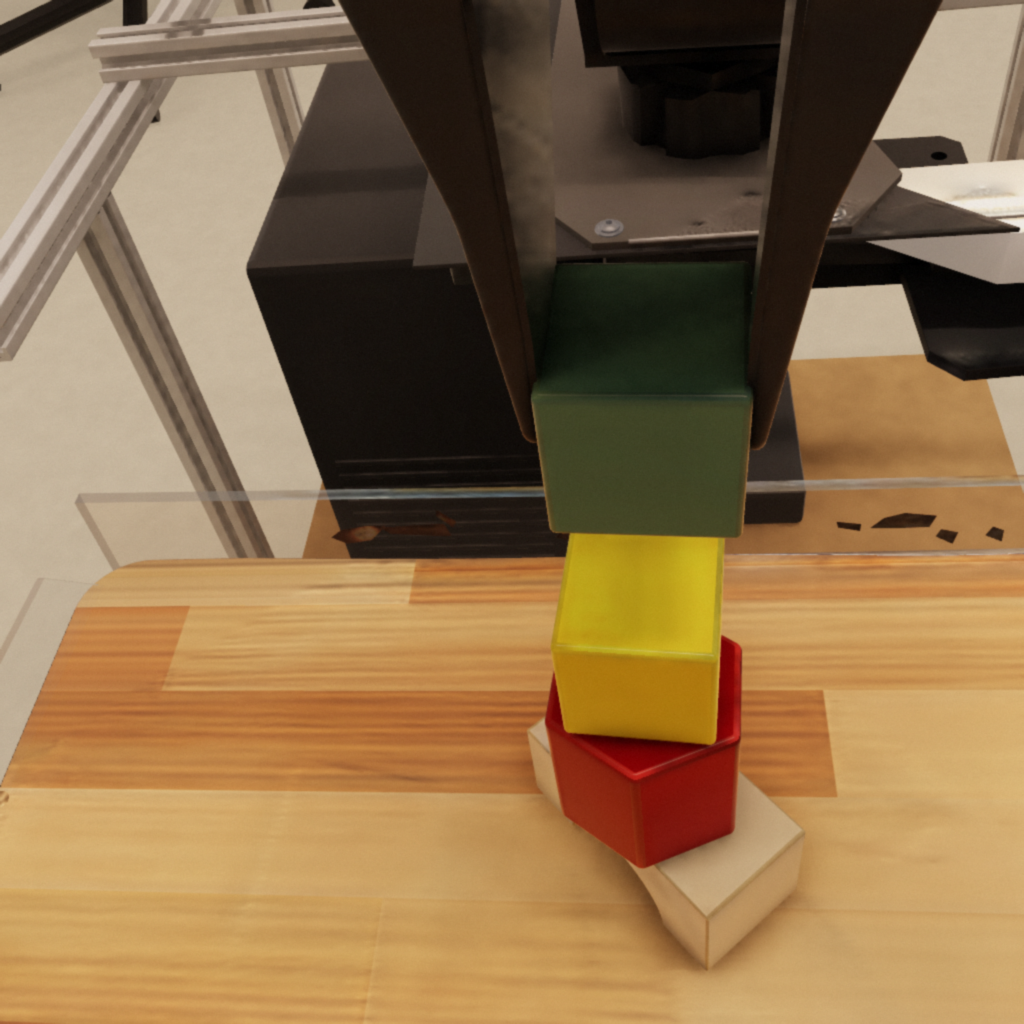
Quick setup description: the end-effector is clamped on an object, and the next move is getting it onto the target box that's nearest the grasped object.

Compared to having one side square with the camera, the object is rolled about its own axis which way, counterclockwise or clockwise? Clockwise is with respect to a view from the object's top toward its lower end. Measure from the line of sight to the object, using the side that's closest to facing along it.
Clockwise
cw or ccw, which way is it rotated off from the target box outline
ccw
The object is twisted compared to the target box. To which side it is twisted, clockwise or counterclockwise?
Counterclockwise
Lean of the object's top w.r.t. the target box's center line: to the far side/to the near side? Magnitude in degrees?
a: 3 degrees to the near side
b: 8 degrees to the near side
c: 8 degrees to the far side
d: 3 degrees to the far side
a
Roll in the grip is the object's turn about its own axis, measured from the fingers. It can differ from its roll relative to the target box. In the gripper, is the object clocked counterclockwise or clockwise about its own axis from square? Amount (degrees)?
1 degree counterclockwise
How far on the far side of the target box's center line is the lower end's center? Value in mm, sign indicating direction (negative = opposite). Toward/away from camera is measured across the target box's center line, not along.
2
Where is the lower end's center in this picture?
(649, 467)
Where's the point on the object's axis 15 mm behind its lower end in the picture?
(647, 401)
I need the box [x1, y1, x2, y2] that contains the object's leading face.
[549, 402, 742, 542]
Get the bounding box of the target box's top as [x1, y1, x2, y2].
[547, 519, 724, 659]
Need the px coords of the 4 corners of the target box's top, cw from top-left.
(570, 519), (724, 526), (716, 659), (547, 646)
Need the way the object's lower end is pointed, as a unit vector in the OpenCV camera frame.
[0.12, 0.63, 0.77]
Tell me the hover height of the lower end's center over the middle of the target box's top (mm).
28
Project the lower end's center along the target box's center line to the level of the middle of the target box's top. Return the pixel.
(653, 575)
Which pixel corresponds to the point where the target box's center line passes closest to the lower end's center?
(632, 477)
